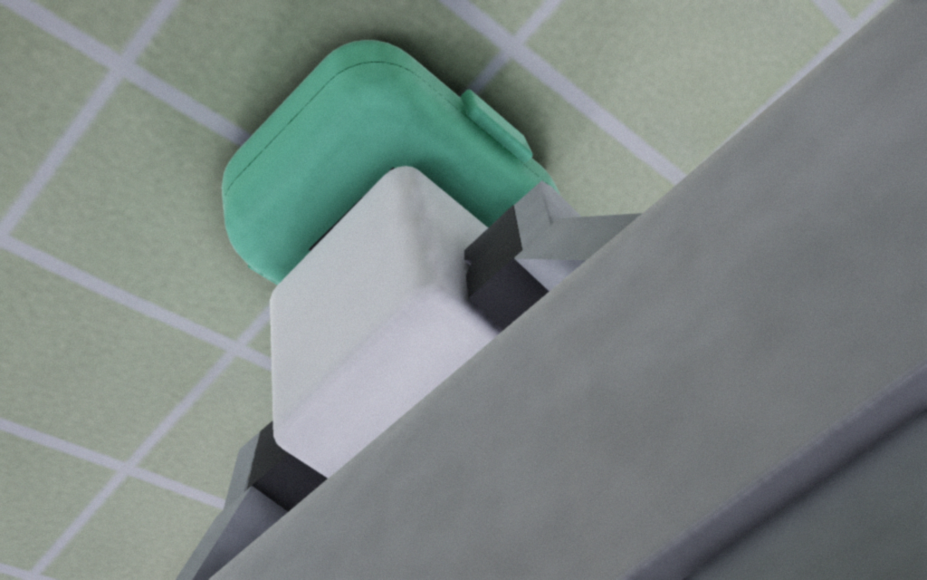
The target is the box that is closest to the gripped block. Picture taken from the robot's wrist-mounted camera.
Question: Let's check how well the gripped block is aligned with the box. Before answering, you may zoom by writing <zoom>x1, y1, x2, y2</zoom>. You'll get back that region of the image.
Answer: <zoom>120, 0, 650, 530</zoom>
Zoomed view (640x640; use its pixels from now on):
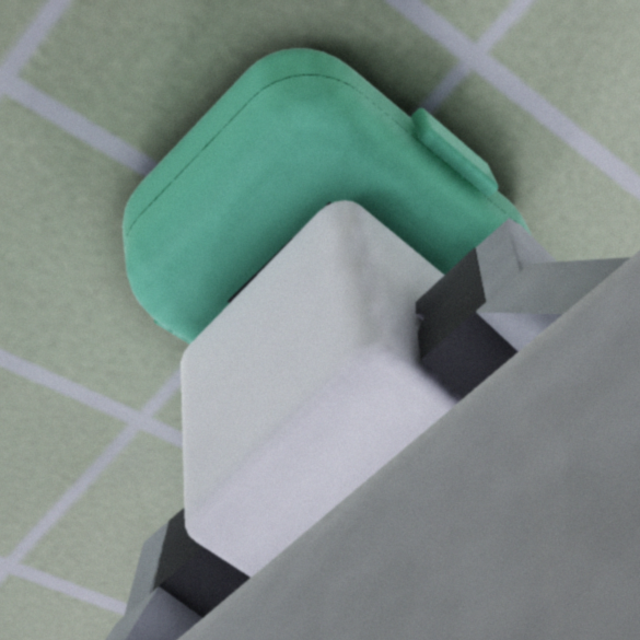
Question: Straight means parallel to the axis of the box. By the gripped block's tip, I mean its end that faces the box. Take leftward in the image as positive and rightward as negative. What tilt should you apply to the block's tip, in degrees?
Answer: 2.4°
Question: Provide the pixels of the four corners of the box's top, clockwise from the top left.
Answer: (316, 111), (558, 304), (381, 457), (127, 304)
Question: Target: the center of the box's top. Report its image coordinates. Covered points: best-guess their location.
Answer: (352, 304)
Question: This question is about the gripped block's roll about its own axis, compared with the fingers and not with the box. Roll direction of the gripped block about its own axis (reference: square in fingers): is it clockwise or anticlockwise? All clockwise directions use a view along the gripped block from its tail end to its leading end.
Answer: anticlockwise
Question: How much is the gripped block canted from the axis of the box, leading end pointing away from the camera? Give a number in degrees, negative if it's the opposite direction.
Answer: 7.2
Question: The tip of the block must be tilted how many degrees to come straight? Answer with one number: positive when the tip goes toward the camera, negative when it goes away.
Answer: +7.2°
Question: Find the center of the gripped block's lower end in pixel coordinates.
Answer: (345, 348)
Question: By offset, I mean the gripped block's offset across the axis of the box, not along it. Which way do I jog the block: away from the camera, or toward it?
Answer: toward
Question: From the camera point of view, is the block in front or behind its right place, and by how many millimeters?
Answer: Behind, 2.6 mm
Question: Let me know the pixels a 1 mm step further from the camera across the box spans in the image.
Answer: 6.0
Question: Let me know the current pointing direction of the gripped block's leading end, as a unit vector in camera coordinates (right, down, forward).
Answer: [-0.13, -0.53, 0.84]
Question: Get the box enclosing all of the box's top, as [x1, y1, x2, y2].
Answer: [127, 111, 558, 457]
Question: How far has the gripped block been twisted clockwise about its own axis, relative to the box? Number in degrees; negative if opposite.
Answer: 0.1
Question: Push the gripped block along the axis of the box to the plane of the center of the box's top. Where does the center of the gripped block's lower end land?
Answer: (339, 323)
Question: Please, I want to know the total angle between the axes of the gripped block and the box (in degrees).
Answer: 7.6°
